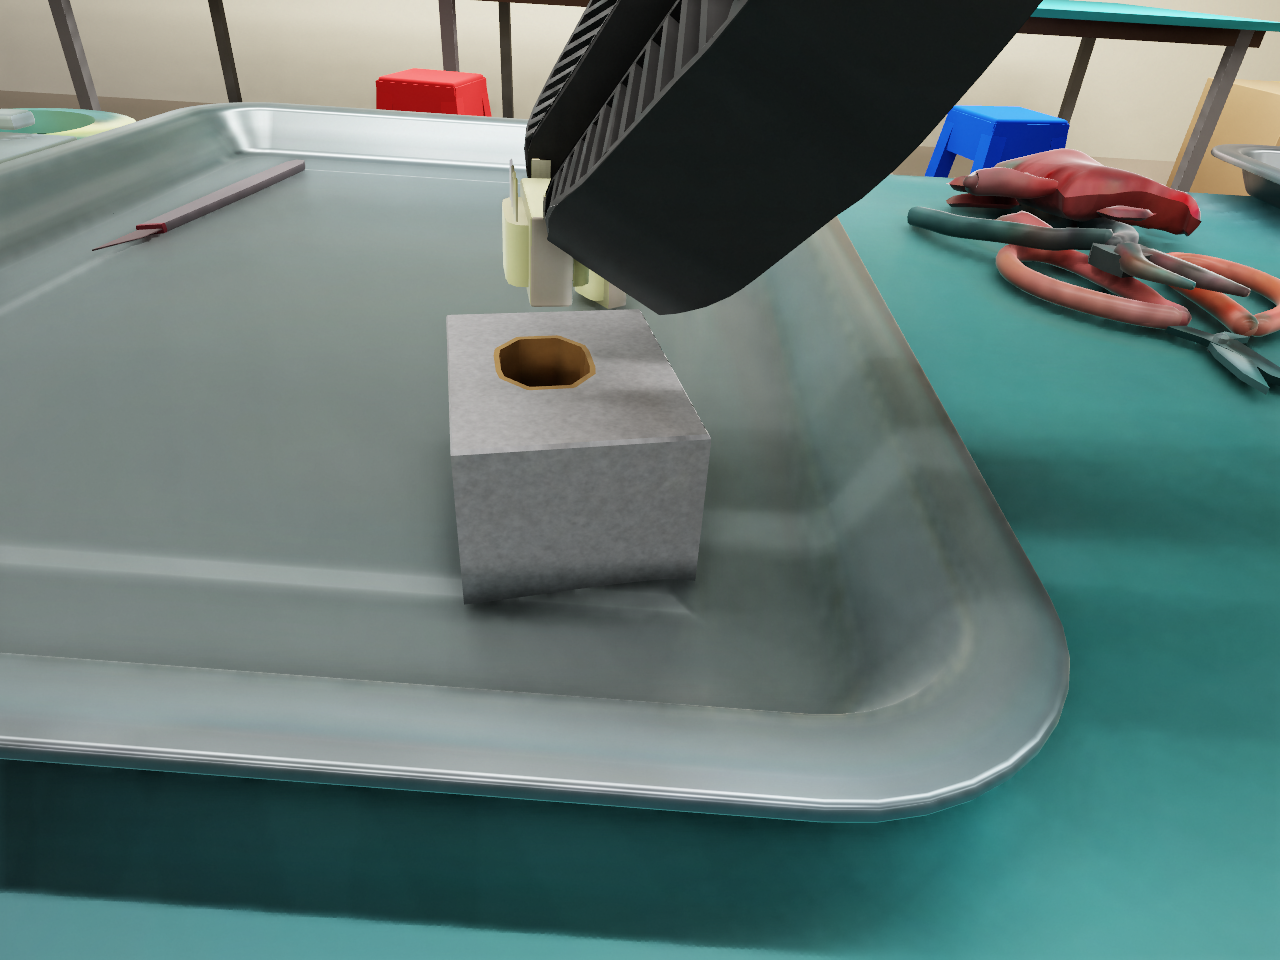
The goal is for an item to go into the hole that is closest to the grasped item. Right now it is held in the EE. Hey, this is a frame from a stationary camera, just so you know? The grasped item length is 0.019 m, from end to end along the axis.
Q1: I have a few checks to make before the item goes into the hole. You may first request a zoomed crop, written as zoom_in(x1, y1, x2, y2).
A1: zoom_in(330, 60, 700, 430)
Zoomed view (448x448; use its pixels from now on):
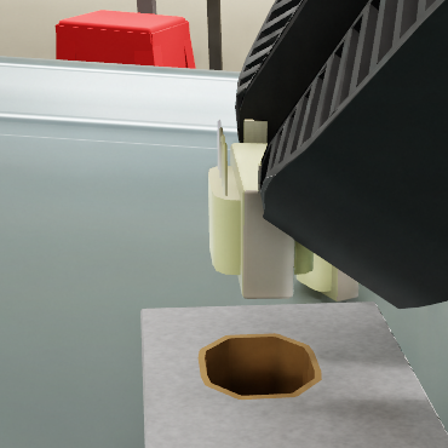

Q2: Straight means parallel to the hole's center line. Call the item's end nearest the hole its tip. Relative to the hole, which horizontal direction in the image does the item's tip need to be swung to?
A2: Right

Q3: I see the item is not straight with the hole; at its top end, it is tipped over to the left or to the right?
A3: It is tipped to the right.

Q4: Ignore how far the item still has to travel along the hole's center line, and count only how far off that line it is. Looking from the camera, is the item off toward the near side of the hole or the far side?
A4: Near side

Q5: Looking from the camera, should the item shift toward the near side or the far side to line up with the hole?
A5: Far side

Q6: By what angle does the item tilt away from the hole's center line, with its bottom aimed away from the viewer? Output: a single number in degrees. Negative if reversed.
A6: +5

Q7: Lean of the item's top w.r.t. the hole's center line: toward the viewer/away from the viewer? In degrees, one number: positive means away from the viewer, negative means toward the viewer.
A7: -5

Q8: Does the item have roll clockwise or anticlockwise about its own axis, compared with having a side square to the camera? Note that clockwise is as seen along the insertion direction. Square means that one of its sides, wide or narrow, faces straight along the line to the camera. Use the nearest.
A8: anticlockwise
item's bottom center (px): (260, 271)
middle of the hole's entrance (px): (259, 364)
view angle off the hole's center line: 65°
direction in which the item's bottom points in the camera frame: [-0.09, 0.79, 0.61]
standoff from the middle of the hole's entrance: 14.6 mm
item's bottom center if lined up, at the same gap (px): (257, 267)
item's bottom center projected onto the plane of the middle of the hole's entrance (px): (262, 368)
